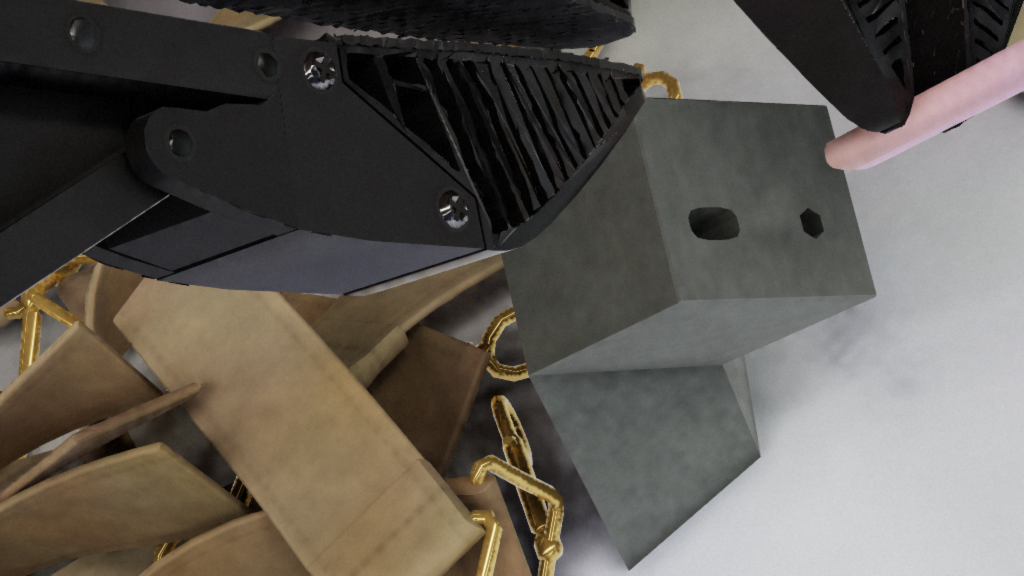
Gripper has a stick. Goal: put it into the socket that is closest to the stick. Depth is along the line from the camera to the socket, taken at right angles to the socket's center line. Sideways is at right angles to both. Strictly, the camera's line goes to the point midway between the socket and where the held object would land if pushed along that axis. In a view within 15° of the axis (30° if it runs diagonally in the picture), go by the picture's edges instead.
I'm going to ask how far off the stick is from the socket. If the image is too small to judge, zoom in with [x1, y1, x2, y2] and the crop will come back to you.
[590, 0, 1020, 430]
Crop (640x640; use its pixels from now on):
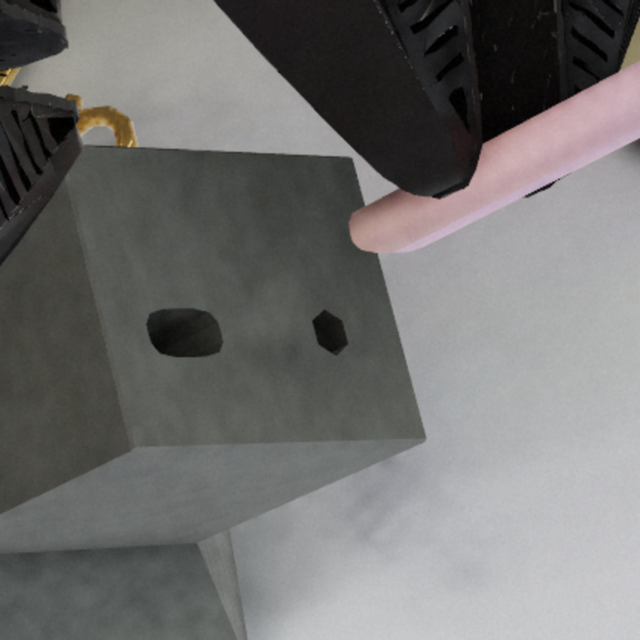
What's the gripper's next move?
Tilt the stick's tail end 5° to the far side, pivoting on its leading end. Move the stick 8.3 mm to the near side. Then guide it straight in.
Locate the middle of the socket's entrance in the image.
[185, 332]
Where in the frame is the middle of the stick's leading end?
[378, 235]
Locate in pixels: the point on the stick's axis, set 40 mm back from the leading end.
[608, 116]
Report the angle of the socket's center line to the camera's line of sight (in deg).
47°
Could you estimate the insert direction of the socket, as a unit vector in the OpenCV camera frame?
[-0.59, 0.32, 0.74]
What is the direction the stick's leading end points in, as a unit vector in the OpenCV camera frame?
[-0.52, 0.29, 0.80]
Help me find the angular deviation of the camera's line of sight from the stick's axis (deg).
46°
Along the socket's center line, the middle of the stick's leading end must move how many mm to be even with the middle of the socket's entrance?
27.9 mm
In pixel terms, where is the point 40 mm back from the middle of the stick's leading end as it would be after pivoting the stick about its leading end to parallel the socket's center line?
[627, 106]
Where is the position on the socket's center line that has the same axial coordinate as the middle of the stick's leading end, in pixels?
[338, 253]
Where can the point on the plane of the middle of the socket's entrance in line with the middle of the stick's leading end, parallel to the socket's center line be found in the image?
[225, 313]
